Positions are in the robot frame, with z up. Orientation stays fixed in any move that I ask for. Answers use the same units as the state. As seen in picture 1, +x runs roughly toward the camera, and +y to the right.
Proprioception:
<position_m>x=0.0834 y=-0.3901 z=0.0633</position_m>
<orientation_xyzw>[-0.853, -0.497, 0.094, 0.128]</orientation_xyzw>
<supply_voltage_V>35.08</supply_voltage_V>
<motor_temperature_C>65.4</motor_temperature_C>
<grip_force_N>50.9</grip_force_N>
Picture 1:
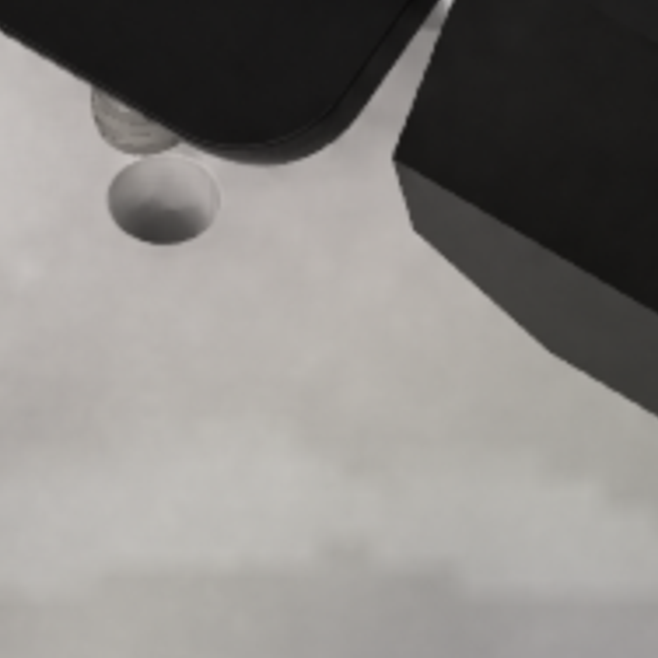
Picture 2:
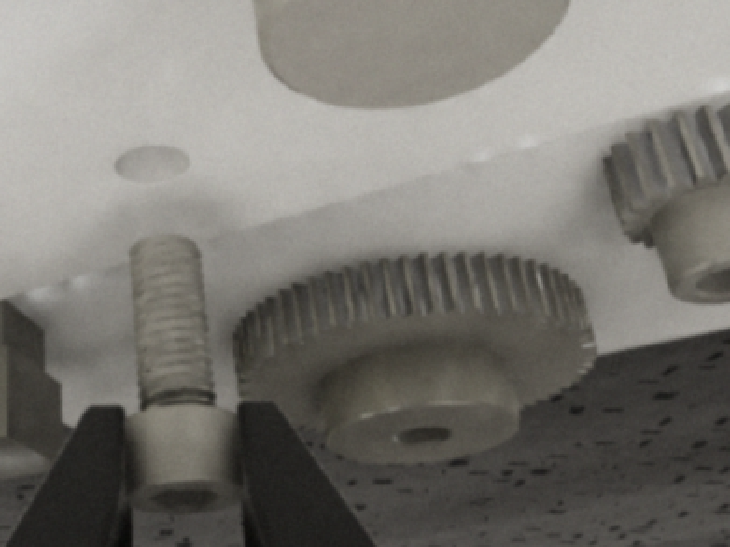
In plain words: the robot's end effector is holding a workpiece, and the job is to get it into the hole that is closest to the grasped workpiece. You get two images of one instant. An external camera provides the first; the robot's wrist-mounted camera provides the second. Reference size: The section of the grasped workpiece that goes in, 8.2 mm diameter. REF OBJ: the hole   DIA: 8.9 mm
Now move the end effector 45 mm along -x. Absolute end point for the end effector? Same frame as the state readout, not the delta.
x=0.0384 y=-0.3901 z=0.0633
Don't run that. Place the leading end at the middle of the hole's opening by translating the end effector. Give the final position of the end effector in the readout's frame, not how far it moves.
x=0.0820 y=-0.3886 z=0.0507
